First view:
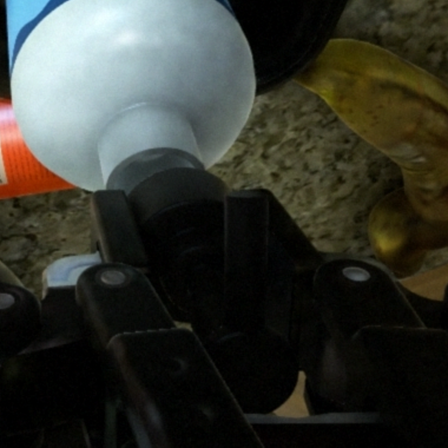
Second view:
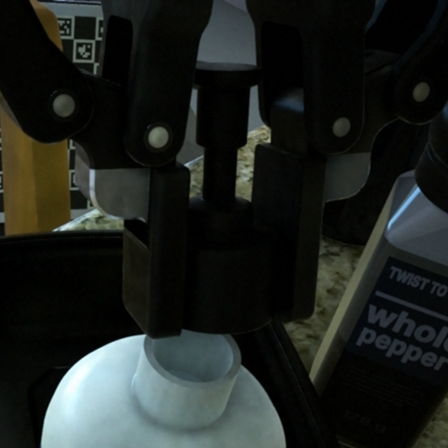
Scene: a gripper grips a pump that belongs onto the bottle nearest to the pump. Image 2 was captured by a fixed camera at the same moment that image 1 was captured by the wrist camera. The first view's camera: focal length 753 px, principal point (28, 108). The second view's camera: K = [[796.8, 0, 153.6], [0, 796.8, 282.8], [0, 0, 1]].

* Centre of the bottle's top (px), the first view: (156, 185)
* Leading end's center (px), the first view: (179, 223)
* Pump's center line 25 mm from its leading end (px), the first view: (204, 280)
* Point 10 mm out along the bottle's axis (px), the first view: (164, 216)
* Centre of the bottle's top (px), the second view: (192, 350)
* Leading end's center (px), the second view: (214, 310)
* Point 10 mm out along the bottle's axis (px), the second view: (201, 321)
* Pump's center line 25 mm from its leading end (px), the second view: (219, 206)
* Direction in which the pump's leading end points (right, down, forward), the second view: [-0.01, 0.93, 0.37]
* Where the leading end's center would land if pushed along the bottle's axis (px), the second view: (202, 347)
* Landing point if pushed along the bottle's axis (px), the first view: (168, 183)
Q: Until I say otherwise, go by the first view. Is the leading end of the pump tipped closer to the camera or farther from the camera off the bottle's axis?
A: Farther
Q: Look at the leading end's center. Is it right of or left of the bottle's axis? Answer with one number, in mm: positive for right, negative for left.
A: +3
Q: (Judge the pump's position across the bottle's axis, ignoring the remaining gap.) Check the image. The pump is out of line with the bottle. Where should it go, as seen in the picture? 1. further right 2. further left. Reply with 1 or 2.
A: 2
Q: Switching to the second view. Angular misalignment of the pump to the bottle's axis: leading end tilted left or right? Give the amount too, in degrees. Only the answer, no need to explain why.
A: 14° right
